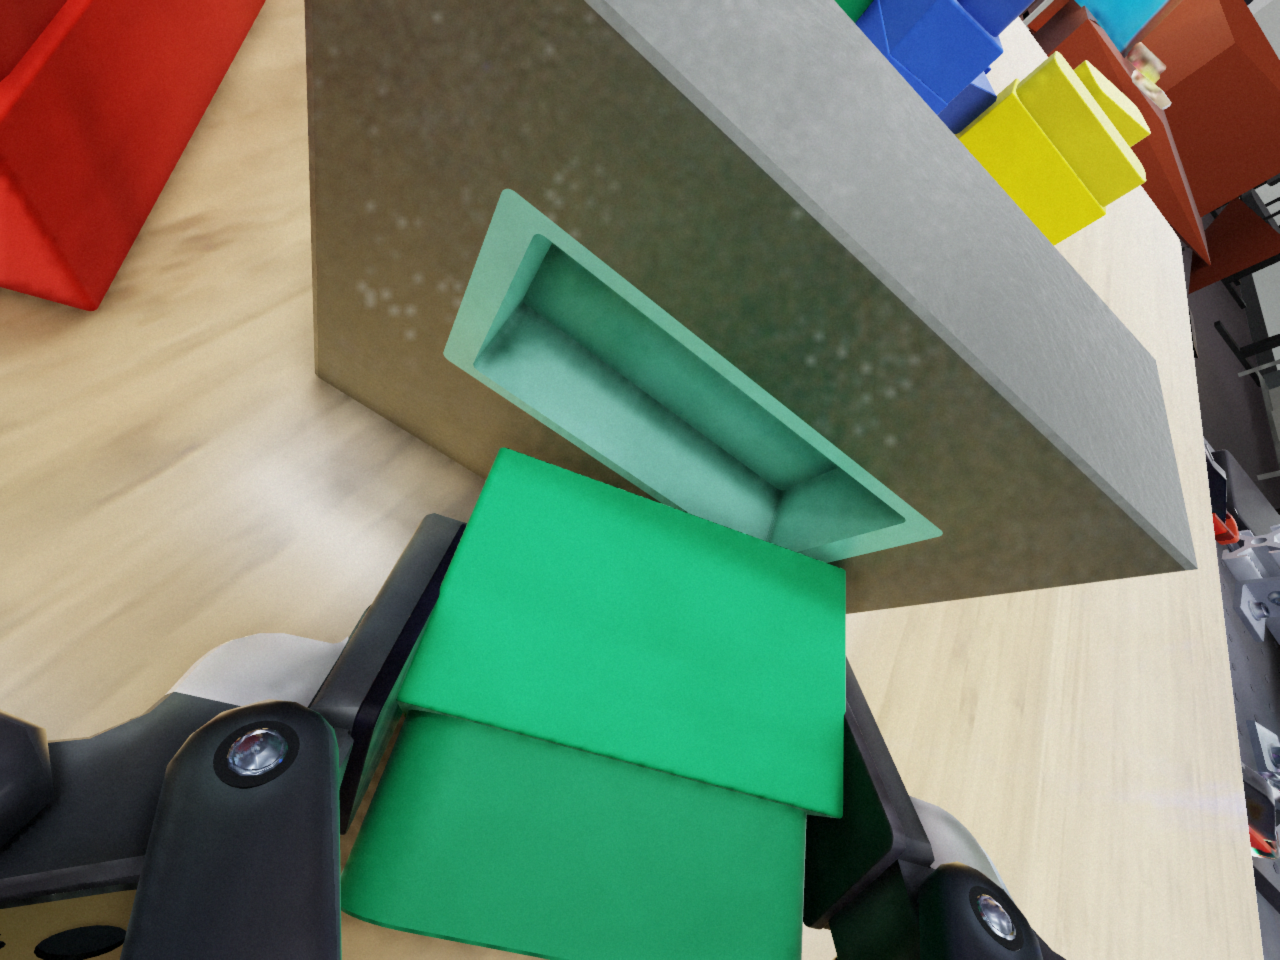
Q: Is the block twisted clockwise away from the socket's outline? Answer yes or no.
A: No
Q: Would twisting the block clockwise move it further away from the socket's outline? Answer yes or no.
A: No
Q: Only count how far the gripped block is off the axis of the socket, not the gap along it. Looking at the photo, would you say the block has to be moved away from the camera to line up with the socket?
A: No
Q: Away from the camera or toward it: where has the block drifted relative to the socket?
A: Away from it
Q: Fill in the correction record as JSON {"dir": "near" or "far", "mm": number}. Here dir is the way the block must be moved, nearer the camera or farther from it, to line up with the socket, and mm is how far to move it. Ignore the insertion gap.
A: {"dir": "near", "mm": 25.8}
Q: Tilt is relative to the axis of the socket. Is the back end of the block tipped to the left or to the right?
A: right
